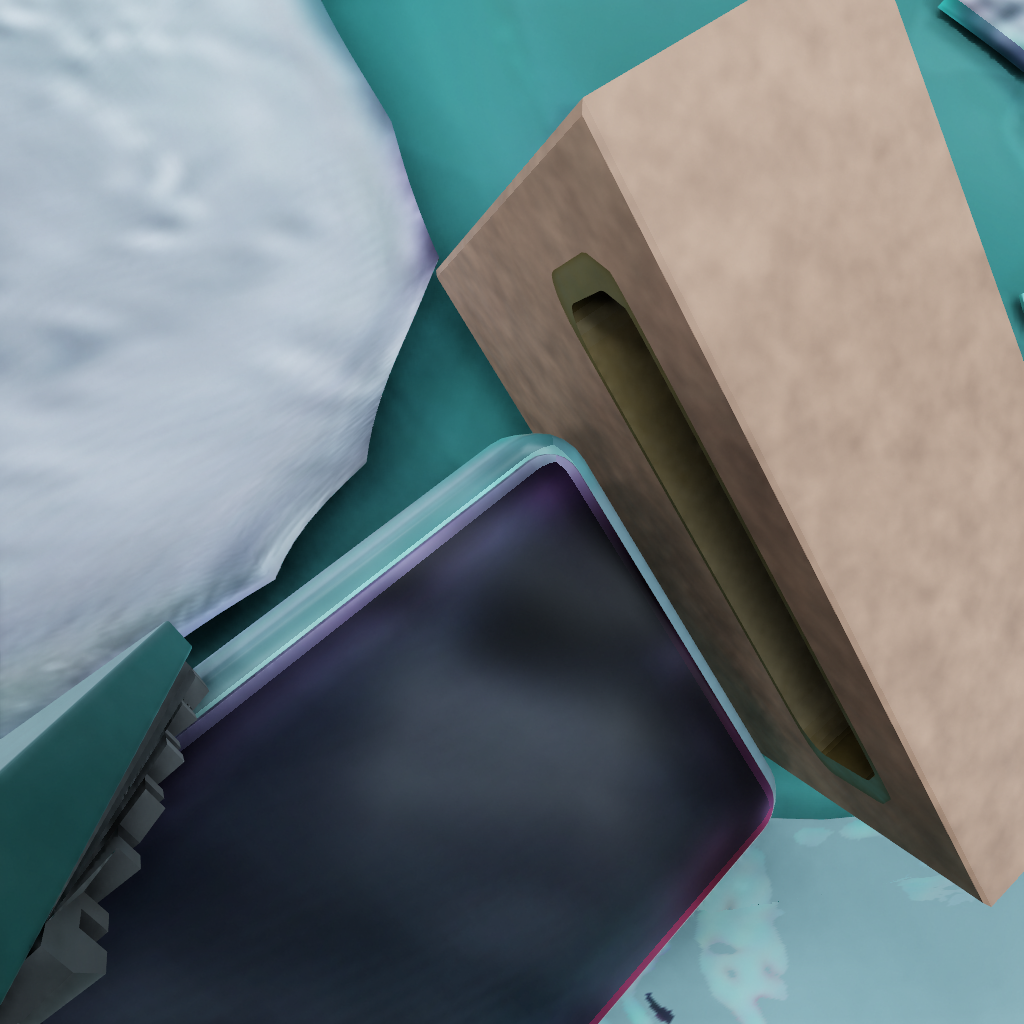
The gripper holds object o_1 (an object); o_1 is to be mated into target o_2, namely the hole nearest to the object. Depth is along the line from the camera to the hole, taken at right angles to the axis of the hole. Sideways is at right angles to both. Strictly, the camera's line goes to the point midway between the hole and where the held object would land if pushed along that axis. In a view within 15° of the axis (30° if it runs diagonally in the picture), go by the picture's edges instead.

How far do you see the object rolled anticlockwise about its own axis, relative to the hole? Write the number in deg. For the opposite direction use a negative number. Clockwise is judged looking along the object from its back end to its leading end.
-1

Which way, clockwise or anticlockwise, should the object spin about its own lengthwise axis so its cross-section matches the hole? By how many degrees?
1 degree anticlockwise

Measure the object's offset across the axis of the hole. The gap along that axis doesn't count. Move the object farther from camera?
No

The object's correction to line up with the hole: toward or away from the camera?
Toward

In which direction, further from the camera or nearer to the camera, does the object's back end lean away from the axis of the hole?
nearer

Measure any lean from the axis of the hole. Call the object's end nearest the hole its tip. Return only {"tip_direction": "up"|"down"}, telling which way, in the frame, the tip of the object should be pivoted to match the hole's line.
{"tip_direction": "down"}

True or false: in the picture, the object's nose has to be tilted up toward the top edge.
False

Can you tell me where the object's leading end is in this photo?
(670, 621)

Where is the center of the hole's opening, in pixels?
(732, 561)

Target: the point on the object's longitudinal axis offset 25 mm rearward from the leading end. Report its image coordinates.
(551, 736)

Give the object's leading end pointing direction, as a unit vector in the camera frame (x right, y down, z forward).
[0.75, -0.60, 0.29]

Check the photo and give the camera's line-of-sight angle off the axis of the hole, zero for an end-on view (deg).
66

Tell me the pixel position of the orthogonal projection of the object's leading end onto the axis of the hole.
(693, 593)

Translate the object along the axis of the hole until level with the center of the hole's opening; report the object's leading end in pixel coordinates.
(703, 593)

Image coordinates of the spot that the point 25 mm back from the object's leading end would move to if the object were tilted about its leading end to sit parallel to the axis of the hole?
(542, 727)
